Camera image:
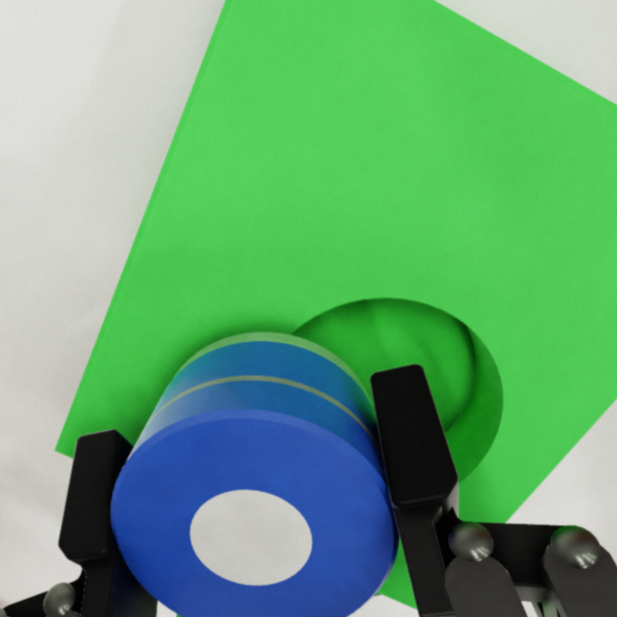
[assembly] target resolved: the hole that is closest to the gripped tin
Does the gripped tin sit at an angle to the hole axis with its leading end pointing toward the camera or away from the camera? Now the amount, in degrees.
Toward, 1°
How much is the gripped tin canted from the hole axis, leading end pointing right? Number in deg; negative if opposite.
+1
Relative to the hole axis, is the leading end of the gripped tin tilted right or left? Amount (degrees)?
Right, 1°
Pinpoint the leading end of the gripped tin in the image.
(266, 431)
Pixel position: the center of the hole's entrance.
(376, 414)
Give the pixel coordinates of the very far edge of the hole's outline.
(378, 511)
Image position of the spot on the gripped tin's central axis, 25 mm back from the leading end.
(251, 529)
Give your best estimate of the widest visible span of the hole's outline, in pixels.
248 px
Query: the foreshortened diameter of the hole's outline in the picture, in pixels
212 px
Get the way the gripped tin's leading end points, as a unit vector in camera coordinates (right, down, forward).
[0.11, -0.42, 0.90]
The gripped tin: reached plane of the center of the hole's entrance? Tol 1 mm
No
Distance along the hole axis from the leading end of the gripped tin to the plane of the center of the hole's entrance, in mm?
5.5 mm
